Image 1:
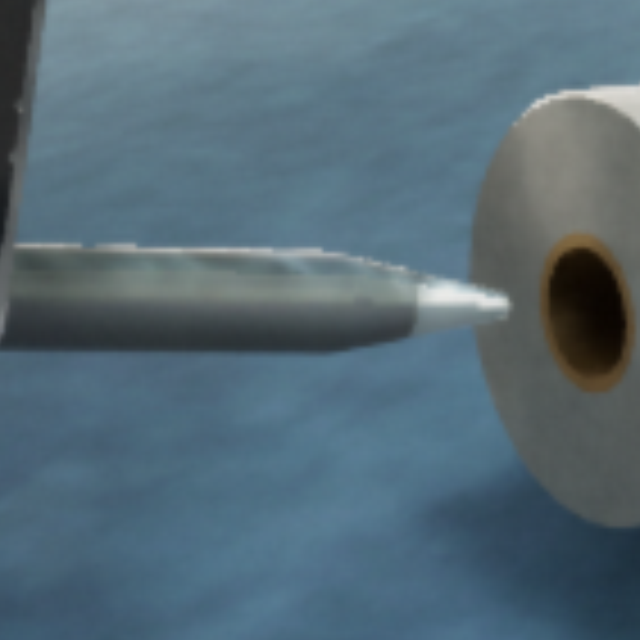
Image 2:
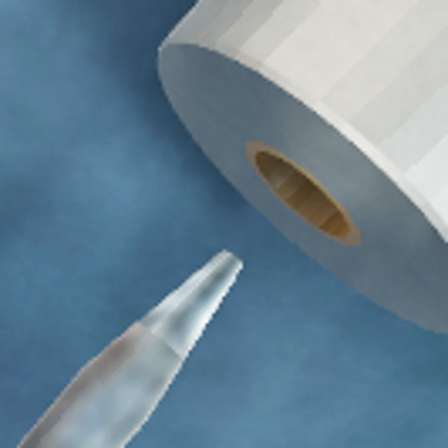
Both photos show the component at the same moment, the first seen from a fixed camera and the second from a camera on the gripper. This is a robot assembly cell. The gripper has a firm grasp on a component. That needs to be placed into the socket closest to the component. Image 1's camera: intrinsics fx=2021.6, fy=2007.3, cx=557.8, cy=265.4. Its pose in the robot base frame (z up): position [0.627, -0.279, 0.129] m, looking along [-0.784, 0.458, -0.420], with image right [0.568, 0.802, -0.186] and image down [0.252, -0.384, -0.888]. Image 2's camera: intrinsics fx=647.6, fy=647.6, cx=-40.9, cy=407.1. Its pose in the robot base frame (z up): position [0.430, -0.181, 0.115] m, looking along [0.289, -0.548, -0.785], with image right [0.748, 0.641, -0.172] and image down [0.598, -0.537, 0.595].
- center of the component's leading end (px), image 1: [501, 305]
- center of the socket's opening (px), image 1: [585, 313]
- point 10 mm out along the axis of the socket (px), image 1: [505, 326]
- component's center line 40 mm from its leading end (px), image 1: [140, 300]
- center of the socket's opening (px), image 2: [300, 195]
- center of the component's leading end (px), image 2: [232, 258]
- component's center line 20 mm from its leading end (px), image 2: [117, 390]
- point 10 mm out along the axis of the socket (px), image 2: [231, 261]
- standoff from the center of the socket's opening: 9.9 mm
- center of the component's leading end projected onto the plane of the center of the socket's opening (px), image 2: [303, 190]
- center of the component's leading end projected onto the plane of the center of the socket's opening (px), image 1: [581, 293]
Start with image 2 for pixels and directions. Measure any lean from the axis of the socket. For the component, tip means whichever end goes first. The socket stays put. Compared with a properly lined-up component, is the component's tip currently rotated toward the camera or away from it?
The tip is rotated 7° away from the camera.
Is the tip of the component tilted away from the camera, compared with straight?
Yes
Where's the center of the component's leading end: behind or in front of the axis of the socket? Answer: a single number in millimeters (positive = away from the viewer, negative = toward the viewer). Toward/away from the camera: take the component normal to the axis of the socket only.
-2.1
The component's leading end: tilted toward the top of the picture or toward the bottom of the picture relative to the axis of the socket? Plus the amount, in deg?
up, 6°
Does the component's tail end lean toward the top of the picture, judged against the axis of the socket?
no
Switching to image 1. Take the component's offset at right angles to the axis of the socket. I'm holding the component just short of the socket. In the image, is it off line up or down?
up
